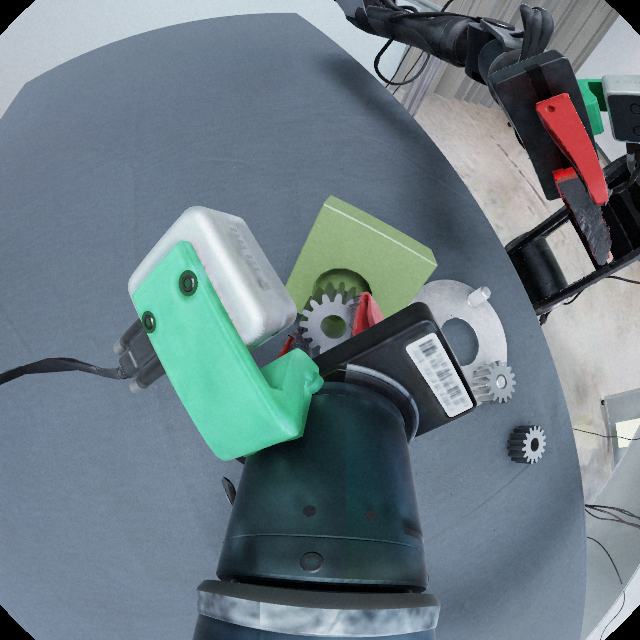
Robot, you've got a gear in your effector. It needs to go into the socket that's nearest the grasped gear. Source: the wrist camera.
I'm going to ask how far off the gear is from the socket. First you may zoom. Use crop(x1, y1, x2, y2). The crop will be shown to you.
crop(300, 240, 420, 360)
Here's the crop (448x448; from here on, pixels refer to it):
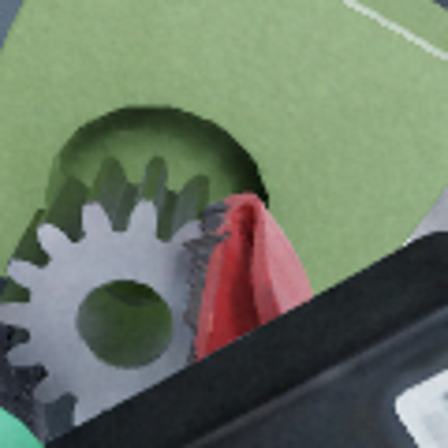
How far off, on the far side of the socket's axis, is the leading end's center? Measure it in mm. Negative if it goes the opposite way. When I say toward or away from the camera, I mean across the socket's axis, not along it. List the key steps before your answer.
Leading end at x=139, y=267, socket at x=155, y=207
Gap along the axis ≈ 16.9 mm
Pushed straight in, it lands at x=151, y=220
Its miss has a component of 13.0 px away from the camera
Scale that way ≈ 4.41 px/mm
Offset = 13.0 / 4.41 = 2.9 mm
Answer: 2.9
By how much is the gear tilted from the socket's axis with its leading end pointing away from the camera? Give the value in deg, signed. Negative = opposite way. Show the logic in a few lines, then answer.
If it were straight, the gear would be seen about 34° from end-on
It's seen about 22° from end-on
Its rear end leans 34 - 22 = 12° toward the camera, so its leading end points away from the camera
Answer: 12
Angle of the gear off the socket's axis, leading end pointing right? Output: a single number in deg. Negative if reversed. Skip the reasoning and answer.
0
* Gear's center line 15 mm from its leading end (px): x=131, y=299
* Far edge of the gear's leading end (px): x=113, y=367
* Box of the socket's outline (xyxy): [46, 106, 269, 301]
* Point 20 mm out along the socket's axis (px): x=142, y=263
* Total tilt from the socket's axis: 12°
